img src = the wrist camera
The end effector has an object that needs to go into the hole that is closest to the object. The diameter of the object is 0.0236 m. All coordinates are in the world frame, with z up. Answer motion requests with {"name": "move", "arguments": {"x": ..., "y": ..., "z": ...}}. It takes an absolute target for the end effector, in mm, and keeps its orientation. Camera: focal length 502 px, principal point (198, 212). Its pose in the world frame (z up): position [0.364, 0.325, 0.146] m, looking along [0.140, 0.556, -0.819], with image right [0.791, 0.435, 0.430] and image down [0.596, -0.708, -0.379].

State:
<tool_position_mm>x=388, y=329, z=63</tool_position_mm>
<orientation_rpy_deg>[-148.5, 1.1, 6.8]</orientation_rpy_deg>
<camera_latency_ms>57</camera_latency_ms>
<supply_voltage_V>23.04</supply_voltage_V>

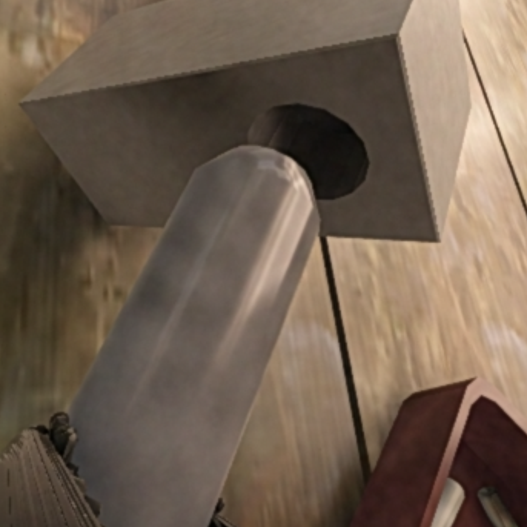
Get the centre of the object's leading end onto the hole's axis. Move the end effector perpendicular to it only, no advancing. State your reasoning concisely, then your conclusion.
Now at x=388, y=329, z=63
Move by x=6, y=0, z=-4
x: 388 + 6 = 394
y: 329 + 0 = 329
z: 63 - 4 = 59
Answer: {"name": "move", "arguments": {"x": 394, "y": 329, "z": 59}}
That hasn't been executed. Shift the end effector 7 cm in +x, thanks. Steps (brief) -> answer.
Now at x=388, y=329, z=63
Move by x=70, y=0, z=0
x: 388 + 70 = 458
y: 329 + 0 = 329
z: 63 + 0 = 63
Answer: {"name": "move", "arguments": {"x": 458, "y": 329, "z": 63}}
